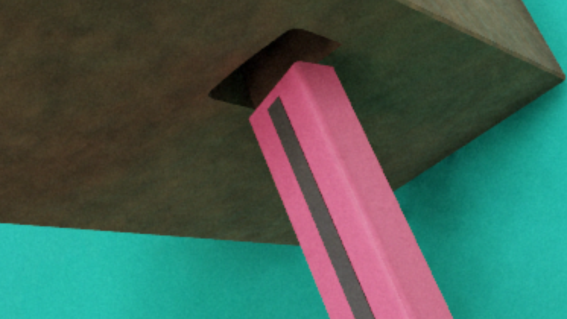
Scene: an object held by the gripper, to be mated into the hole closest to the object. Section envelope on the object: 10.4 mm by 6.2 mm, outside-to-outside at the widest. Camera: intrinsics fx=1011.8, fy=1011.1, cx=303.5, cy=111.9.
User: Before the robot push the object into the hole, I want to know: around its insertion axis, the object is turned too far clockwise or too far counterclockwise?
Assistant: Too far counterclockwise
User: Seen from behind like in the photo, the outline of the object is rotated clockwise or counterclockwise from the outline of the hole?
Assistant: counterclockwise
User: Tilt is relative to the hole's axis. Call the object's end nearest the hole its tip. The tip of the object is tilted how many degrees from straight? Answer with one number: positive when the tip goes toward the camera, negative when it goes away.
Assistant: -7.7°
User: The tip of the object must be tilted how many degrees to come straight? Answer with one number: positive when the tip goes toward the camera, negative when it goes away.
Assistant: +7.7°
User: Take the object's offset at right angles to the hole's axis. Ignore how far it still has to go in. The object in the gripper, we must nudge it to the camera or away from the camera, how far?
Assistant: To the camera, 1.6 mm.
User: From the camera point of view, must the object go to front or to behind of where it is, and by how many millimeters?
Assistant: To front, 1.6 mm
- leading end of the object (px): (288, 92)
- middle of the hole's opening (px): (272, 69)
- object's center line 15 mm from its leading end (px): (334, 197)
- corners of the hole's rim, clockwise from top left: (201, 96), (291, 24), (343, 44), (255, 109)
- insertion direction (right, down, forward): [-0.36, -0.83, 0.42]
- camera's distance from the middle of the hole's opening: 11.8 cm
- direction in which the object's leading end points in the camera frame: [-0.34, -0.77, 0.54]
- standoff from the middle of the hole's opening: 2.7 mm
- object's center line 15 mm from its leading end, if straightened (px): (337, 204)
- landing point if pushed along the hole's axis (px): (280, 73)
